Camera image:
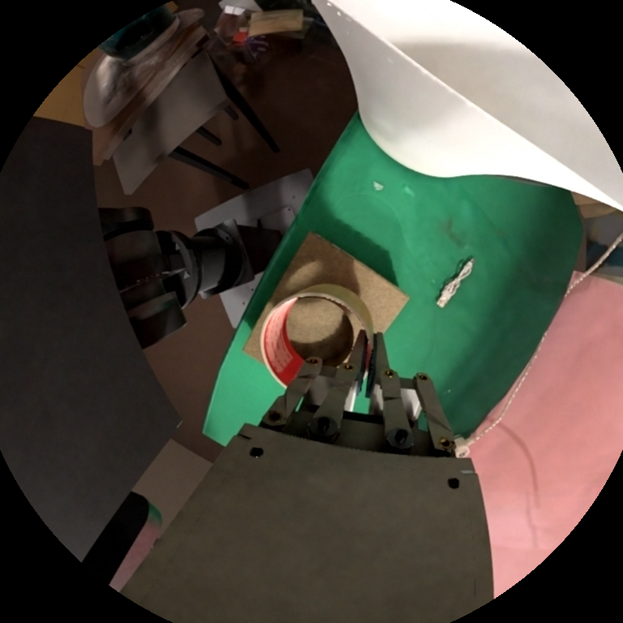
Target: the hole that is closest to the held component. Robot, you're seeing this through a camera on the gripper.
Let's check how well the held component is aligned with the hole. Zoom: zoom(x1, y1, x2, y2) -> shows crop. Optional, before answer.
zoom(260, 210, 480, 430)
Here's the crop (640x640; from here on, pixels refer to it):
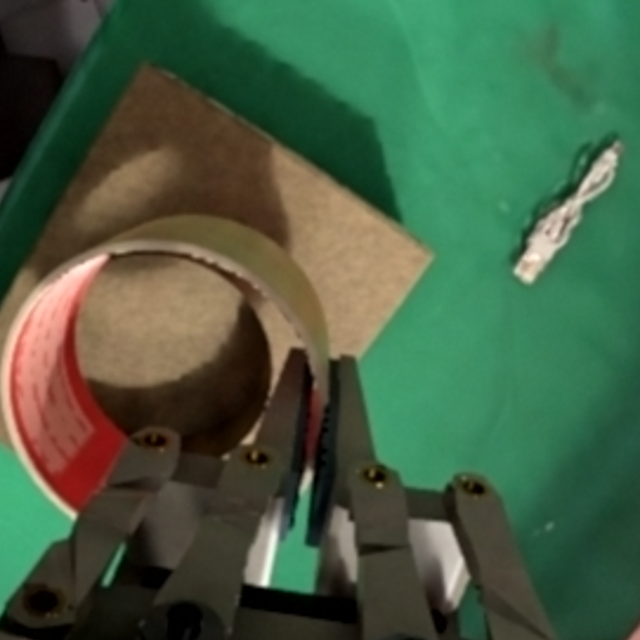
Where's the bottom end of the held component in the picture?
(194, 349)
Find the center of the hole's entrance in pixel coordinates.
(151, 372)
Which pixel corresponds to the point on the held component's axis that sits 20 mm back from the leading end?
(180, 370)
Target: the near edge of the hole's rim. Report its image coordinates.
(174, 257)
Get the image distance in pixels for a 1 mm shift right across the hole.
2.9
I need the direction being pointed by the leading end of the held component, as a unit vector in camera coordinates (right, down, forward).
[0.25, -0.22, 0.94]
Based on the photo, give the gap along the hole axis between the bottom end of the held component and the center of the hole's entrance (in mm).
24
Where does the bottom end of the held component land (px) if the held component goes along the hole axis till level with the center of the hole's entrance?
(198, 322)
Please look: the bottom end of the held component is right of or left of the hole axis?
Right
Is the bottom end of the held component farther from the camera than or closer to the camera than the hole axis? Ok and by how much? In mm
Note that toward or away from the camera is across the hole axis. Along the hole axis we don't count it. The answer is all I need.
21 mm closer
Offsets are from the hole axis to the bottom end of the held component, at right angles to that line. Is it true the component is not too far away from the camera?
Yes
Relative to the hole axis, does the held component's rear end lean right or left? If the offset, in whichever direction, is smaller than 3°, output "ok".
Left
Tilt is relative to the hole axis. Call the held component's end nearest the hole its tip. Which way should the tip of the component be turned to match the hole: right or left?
Left
